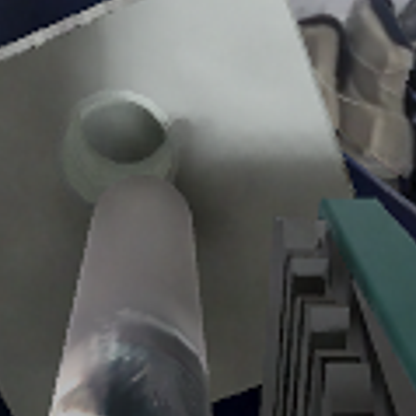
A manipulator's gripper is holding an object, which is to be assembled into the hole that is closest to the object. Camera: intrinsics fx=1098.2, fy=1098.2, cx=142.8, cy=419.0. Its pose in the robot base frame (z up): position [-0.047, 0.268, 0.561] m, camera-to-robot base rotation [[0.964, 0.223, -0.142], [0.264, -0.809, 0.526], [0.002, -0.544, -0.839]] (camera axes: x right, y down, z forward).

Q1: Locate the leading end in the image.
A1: [142, 224]
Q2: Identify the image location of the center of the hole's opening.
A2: [116, 155]
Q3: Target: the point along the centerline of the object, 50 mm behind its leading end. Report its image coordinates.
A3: [136, 335]
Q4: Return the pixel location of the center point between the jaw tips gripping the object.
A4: [119, 359]
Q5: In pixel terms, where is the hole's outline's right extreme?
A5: [171, 155]
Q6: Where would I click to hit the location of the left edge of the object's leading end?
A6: [92, 223]
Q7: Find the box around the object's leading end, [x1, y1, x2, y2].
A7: [92, 174, 191, 271]
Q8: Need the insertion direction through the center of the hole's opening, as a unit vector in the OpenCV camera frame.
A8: [0.02, -0.40, 0.91]
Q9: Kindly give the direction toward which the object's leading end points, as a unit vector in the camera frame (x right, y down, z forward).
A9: [0.01, -0.43, 0.90]
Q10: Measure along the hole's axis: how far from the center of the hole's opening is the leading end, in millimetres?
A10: Can't tell exactly when looking along the axis: roughly 0 to 9 mm. A look from the side would settle it.
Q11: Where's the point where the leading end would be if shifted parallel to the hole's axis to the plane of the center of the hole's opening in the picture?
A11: [142, 221]
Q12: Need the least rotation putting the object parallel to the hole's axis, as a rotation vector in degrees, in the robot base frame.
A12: [-1, -1, 0]
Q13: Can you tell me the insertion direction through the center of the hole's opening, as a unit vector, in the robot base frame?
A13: [-0.20, 0.81, -0.55]
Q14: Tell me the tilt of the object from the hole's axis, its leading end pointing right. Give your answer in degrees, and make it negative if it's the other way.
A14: -1
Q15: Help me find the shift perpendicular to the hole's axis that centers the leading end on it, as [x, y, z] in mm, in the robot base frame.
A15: [-5.6, 4.5, 8.7]
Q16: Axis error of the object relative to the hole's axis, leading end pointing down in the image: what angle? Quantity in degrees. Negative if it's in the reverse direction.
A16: -1
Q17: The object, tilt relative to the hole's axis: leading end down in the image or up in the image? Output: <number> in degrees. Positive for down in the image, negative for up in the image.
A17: -1
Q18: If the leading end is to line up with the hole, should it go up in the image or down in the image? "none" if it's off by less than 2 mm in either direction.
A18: up
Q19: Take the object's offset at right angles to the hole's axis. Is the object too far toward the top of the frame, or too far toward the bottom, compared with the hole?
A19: Too far toward the bottom
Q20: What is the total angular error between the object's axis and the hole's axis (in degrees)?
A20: 2 deg
